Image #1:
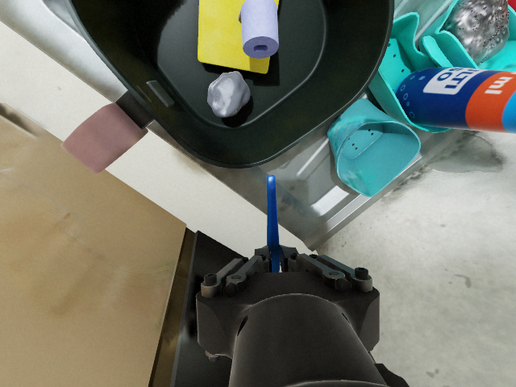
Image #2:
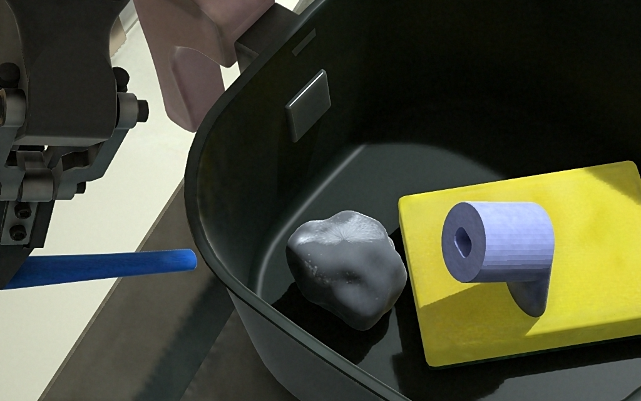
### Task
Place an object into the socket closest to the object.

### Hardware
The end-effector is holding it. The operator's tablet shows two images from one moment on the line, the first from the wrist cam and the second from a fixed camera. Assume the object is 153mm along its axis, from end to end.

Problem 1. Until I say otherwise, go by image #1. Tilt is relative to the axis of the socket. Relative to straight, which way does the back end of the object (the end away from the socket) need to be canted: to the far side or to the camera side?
Camera side
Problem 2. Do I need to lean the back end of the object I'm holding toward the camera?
Yes.
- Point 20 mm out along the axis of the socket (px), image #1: (261, 69)
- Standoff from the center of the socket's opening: 119.7 mm
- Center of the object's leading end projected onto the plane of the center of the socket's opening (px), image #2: (463, 255)
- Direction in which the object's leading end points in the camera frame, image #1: [-0.05, -0.99, -0.12]
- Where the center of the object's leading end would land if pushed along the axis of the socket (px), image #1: (265, 50)
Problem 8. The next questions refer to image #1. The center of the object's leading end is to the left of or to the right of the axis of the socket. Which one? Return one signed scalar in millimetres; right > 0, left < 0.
4.2
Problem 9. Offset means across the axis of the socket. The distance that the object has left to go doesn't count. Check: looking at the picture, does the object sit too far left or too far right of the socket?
Too far right
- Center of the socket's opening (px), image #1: (260, 48)
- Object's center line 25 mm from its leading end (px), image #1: (271, 200)
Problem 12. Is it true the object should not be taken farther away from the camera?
Yes
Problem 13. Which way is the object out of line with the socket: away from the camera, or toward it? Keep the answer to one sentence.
It is out of line away from the camera.
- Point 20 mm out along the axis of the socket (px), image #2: (422, 242)
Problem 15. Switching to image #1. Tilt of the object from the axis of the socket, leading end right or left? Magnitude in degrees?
0°
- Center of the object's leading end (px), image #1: (270, 175)
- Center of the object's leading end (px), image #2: (195, 259)
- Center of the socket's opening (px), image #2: (463, 242)
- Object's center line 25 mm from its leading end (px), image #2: (129, 264)
